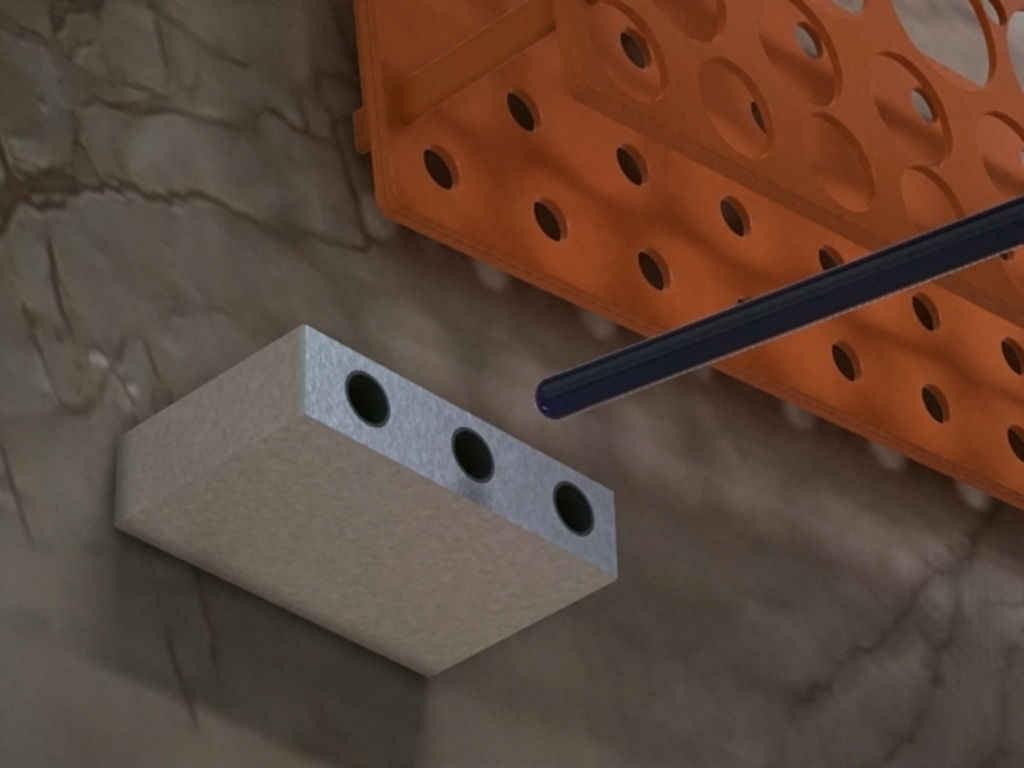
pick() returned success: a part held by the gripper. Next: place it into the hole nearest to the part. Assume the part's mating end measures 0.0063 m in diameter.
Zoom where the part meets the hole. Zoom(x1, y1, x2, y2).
zoom(390, 240, 700, 550)
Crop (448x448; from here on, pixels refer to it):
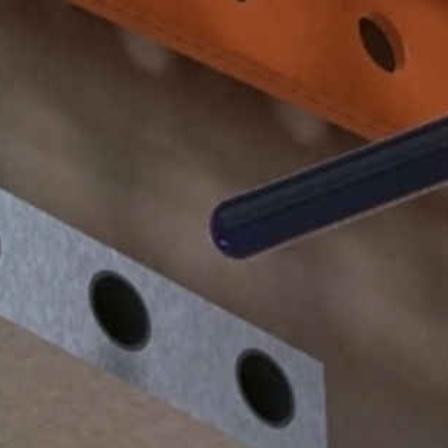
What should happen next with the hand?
Swing the part's tail end 8 deg up in the image and 7 deg closer to the camera, pivoting on its leading end. Move the part 1.7 mm down in the image and 1.5 mm closer to the camera. Then slide it straight in.
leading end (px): (213,238)
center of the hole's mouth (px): (119,310)
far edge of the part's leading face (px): (225,231)
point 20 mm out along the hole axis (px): (266,228)
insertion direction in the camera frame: [-0.71, 0.41, 0.57]
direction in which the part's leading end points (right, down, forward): [-0.83, 0.32, 0.47]
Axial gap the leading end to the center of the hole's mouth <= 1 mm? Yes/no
no
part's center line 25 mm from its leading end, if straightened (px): (402,131)
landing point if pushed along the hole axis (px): (119,291)
